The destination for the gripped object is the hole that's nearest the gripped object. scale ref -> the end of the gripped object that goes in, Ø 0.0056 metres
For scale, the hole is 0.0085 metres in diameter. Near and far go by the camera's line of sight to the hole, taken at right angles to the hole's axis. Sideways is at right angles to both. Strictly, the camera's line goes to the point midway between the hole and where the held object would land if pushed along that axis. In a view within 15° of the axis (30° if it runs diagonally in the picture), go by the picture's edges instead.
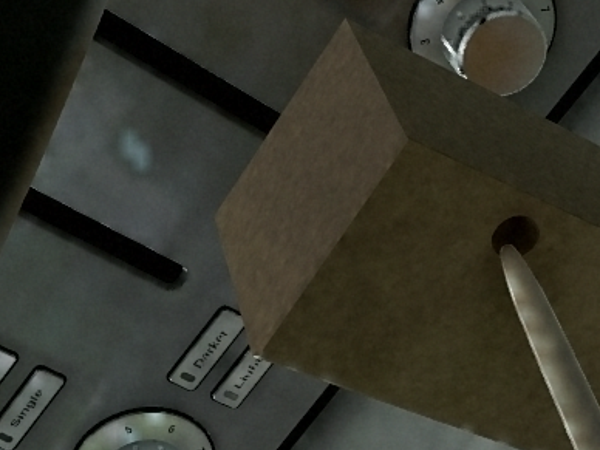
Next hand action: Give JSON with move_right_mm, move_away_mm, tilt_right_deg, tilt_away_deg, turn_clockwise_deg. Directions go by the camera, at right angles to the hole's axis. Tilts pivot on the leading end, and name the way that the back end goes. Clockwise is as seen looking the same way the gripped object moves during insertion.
{"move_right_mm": 2.3, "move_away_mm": -0.2, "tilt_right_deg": 3, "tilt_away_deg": 4, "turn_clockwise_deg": 0}
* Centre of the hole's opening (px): [515, 237]
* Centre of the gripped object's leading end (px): [506, 248]
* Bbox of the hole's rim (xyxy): [491, 215, 539, 258]
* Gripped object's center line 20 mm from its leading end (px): [537, 316]
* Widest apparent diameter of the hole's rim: 51 px
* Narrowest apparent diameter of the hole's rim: 39 px
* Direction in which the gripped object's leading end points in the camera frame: [-0.23, -0.46, 0.86]
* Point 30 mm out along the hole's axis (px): [577, 345]
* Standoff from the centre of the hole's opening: 1.2 mm
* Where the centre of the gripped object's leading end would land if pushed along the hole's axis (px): [504, 244]
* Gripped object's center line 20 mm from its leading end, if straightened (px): [545, 319]
